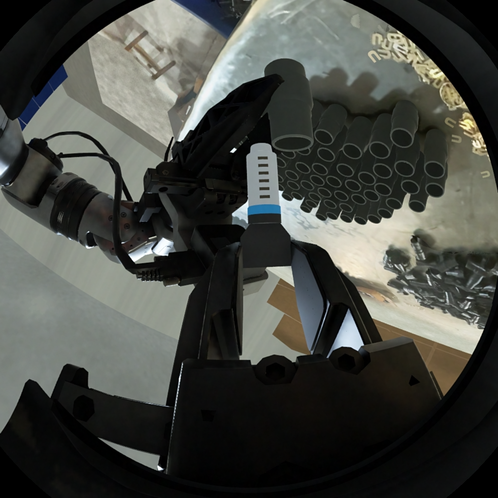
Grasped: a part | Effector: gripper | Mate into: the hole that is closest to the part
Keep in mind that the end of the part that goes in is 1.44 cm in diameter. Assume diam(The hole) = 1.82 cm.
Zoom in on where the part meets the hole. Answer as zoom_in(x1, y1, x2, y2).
zoom_in(160, 90, 310, 240)
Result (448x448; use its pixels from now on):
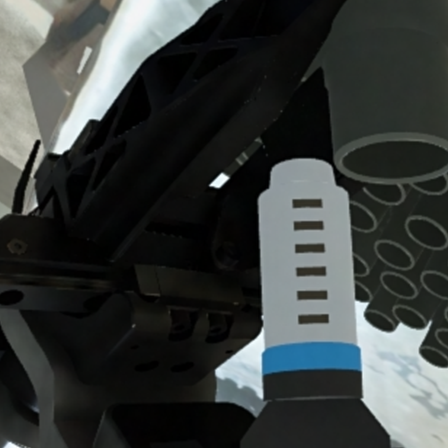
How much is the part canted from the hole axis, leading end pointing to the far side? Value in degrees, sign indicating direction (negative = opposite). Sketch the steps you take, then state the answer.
Leading end at [301, 170]
30 mm back along its center line: [311, 348]
If it were straight, that would be at [309, 349]
The difference has a component of 0.2 px to the near side
At about 0.95 px/mm, that's 0.2 / 0.95 = 0.2 mm
Its back end leans asin(0.2 / 30) = 0° that way
Answer: 0
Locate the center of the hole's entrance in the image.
[397, 163]
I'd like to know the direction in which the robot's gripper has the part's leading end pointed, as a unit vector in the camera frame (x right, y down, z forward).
[-0.04, -1.00, -0.05]
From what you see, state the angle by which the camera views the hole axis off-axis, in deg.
67 degrees
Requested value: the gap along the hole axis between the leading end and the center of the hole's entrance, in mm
1.3 mm
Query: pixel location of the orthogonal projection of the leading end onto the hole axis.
[397, 170]
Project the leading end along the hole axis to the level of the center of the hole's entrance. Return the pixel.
[301, 163]
